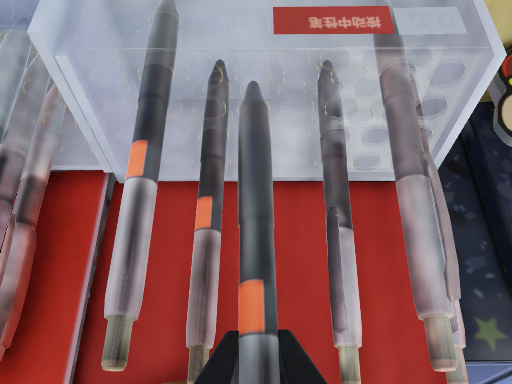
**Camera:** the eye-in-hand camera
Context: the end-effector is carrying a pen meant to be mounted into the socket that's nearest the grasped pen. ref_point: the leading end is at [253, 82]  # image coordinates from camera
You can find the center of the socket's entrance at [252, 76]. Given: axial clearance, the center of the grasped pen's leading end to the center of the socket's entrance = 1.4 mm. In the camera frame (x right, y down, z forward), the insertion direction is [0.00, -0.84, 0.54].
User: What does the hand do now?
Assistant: It's lined up and straight, so push it straight in.
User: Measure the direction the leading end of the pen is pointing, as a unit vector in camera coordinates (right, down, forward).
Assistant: [-0.02, -0.84, 0.54]
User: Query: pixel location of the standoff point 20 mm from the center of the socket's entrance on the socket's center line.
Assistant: [252, 118]
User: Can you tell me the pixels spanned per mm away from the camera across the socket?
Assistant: 2.1
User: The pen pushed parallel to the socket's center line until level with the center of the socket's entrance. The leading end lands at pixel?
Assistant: [253, 80]
